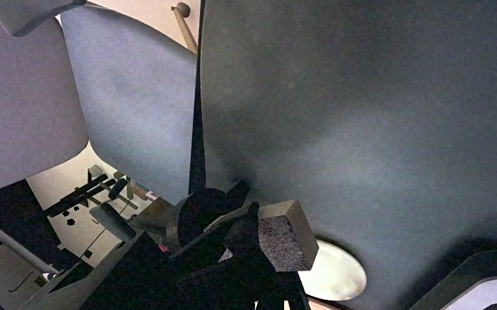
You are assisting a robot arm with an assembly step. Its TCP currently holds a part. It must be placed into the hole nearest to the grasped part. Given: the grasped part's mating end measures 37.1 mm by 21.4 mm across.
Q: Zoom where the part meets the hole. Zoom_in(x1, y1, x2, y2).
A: zoom_in(180, 130, 360, 310)
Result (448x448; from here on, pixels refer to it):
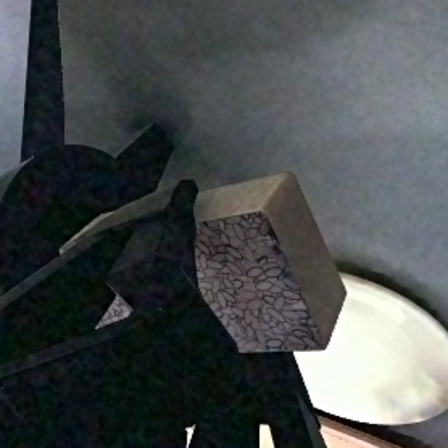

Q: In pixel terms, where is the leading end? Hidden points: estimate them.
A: [102, 282]

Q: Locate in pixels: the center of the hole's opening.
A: [90, 242]

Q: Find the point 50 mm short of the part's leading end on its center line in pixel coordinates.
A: [231, 265]

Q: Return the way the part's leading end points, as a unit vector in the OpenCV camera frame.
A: [-0.77, 0.31, 0.56]

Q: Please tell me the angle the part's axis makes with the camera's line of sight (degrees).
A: 44 degrees

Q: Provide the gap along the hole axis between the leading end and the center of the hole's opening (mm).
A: 8.5 mm

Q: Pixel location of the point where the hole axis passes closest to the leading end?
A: [105, 238]

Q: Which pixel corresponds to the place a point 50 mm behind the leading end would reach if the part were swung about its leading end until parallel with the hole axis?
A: [217, 254]

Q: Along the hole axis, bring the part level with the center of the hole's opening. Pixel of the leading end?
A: [87, 285]

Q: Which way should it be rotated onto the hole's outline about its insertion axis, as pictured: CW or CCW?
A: CCW

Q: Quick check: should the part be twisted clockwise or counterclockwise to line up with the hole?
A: counterclockwise

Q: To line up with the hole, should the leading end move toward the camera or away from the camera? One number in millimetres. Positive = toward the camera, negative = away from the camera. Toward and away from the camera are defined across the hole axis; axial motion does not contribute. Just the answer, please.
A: -4.8

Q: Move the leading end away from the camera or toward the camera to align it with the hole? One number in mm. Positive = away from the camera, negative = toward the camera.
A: +4.8

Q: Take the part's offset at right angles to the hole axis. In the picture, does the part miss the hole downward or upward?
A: It misses downward in the picture.

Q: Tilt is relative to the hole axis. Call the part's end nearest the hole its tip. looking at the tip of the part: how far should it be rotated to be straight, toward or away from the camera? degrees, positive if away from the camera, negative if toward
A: +6°

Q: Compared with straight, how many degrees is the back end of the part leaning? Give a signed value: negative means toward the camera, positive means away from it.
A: +6°

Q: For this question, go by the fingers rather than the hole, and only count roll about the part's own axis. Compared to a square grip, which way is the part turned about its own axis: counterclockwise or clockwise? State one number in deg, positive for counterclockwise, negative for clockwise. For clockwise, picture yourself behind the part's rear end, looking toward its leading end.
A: -14

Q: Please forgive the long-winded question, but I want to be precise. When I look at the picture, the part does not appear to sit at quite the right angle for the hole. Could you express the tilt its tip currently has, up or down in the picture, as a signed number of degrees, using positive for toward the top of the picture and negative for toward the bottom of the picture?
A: +4°

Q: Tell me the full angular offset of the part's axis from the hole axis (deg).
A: 7 degrees
